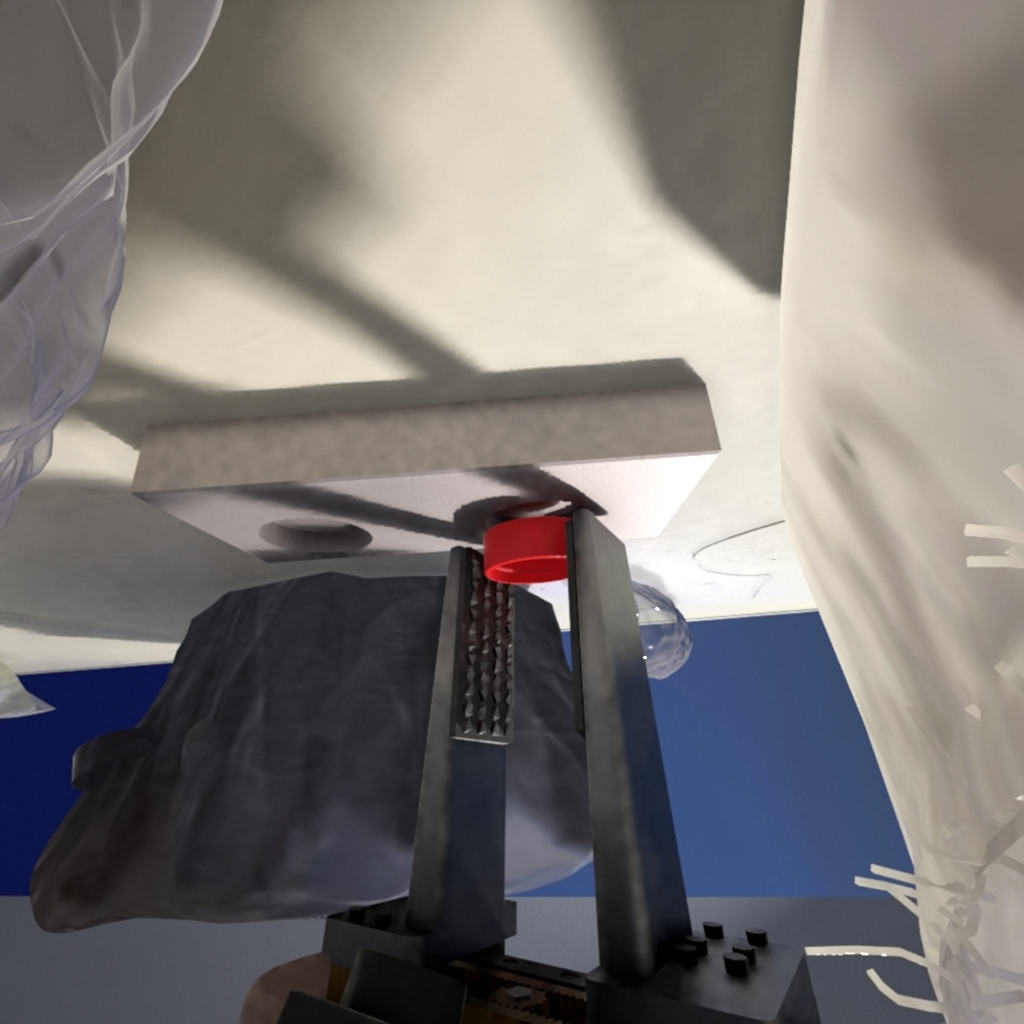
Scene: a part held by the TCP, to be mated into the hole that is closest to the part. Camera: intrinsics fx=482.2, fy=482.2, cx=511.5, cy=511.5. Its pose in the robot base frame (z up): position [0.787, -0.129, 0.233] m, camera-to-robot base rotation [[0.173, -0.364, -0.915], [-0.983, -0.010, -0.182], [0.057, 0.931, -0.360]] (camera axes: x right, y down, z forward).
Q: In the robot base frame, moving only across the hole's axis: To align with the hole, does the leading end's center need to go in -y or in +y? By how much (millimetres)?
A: -y, 1 mm

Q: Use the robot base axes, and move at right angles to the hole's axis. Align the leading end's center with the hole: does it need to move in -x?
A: No

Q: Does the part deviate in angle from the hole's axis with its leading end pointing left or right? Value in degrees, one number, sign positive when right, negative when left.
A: 0

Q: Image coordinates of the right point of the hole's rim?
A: (593, 517)

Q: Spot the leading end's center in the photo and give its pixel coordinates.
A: (535, 533)

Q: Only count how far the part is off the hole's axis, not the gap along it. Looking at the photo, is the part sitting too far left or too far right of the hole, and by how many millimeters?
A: Too far left, 2 mm

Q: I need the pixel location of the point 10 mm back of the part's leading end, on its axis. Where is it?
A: (538, 566)

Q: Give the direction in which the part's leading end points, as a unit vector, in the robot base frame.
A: [0.00, 0.00, -1.00]

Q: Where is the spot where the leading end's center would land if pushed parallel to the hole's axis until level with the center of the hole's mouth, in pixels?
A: (534, 524)

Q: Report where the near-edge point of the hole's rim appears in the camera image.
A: (538, 501)

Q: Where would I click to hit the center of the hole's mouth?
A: (539, 521)

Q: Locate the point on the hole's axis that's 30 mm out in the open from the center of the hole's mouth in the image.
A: (548, 627)

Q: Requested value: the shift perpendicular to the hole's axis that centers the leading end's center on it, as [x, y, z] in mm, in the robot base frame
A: [2.0, -1.1, 0.0]

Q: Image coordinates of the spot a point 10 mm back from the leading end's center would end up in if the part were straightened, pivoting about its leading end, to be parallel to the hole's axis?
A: (538, 566)
